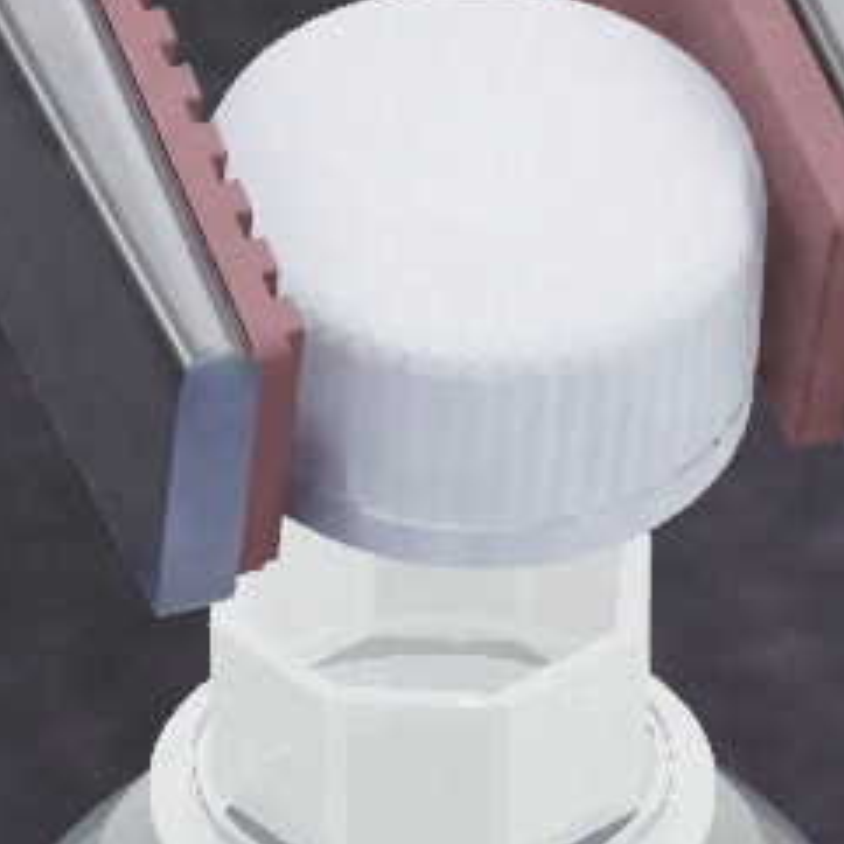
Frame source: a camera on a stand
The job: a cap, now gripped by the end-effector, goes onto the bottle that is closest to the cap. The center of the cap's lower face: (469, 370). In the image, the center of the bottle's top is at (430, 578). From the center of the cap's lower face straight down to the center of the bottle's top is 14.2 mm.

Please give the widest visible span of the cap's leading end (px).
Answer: 567

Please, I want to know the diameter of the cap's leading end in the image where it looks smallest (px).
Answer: 389

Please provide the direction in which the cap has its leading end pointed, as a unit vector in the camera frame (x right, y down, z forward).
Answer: [-0.02, 0.71, 0.71]

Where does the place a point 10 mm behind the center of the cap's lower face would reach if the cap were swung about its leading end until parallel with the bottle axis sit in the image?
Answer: (469, 213)

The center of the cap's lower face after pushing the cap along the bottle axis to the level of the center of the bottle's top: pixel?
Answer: (470, 587)

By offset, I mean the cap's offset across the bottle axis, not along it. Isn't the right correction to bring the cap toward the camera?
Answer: No

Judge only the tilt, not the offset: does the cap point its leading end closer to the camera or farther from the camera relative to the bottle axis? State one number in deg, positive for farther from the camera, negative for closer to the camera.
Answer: 9

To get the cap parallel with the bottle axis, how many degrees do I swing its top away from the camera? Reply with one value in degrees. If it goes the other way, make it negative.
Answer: 9

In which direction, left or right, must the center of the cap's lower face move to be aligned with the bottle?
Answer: Left

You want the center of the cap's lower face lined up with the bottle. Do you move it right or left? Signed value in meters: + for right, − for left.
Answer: -0.0022

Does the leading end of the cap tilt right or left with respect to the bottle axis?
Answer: Left

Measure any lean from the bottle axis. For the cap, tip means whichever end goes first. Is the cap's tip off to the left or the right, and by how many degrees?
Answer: The left, 3°
